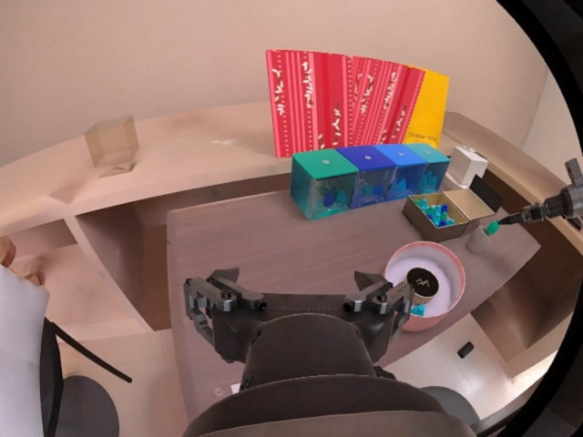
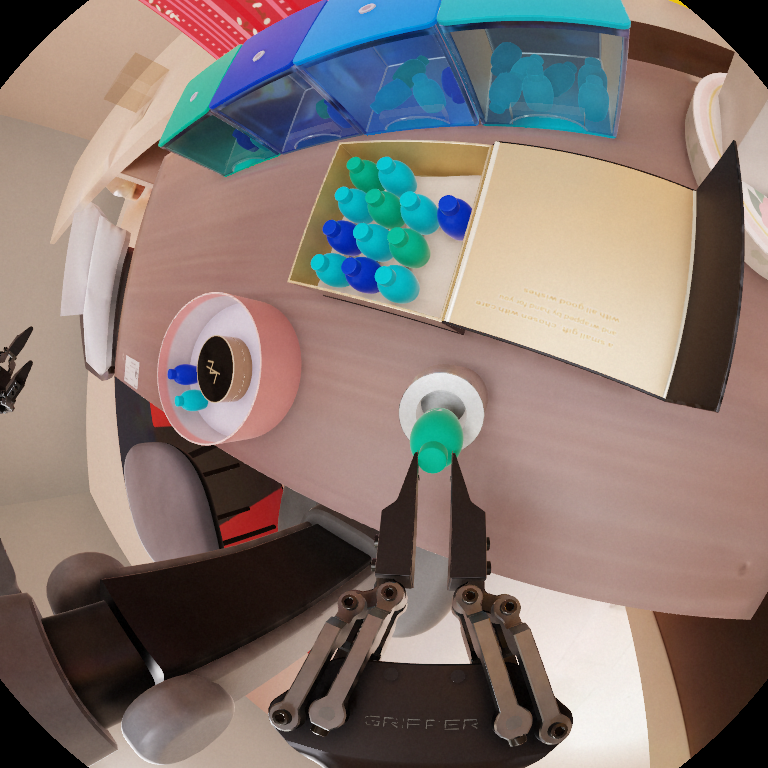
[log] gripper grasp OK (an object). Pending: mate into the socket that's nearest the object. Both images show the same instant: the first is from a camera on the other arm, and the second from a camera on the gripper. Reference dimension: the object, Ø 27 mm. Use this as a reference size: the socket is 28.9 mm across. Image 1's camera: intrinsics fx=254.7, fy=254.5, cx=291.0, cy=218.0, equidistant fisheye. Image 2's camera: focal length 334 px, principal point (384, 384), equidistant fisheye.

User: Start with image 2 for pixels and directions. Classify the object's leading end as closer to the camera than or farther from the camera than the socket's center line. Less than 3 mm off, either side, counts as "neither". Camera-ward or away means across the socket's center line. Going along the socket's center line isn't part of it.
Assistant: farther
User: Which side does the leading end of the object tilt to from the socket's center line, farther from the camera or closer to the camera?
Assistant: closer
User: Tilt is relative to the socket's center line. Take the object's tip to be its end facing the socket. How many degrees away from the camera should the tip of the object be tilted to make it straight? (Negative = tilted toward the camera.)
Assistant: 2°
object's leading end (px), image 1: (488, 231)
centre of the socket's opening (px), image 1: (486, 232)
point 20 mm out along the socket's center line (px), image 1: (491, 226)
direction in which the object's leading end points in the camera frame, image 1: [-0.36, 0.65, 0.67]
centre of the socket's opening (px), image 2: (441, 415)
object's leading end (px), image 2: (439, 427)
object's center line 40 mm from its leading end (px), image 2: (432, 460)
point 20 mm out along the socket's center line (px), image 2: (438, 426)
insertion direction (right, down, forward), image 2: [0.22, -0.21, 0.95]
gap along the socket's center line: 6.5 mm
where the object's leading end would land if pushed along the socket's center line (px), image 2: (440, 423)
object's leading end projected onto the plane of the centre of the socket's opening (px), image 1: (487, 233)
